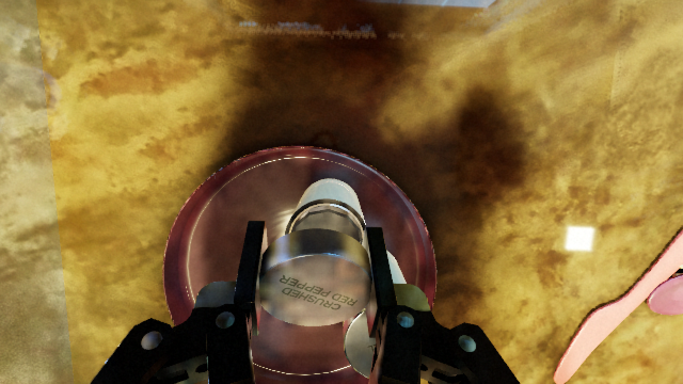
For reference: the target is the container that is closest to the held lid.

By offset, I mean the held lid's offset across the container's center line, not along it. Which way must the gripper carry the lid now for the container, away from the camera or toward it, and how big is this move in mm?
Away from the camera, 1 mm.
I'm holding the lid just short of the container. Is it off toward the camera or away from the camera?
It's off toward the camera.
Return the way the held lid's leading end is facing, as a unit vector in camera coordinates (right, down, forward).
[-0.06, -0.61, 0.79]
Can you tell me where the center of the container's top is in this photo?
(326, 246)
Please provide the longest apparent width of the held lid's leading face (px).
110
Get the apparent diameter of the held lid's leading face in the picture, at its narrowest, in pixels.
72
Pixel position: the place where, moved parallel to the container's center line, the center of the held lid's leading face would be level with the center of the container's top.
(319, 243)
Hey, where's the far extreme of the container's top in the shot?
(321, 282)
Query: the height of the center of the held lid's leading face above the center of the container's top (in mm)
31
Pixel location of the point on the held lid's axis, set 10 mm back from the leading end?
(315, 288)
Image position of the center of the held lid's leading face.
(315, 267)
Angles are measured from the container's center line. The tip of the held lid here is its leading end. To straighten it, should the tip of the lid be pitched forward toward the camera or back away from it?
The tip should be pitched back away from the camera.
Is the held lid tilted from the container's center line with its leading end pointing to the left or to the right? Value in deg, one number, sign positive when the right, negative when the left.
-6.3
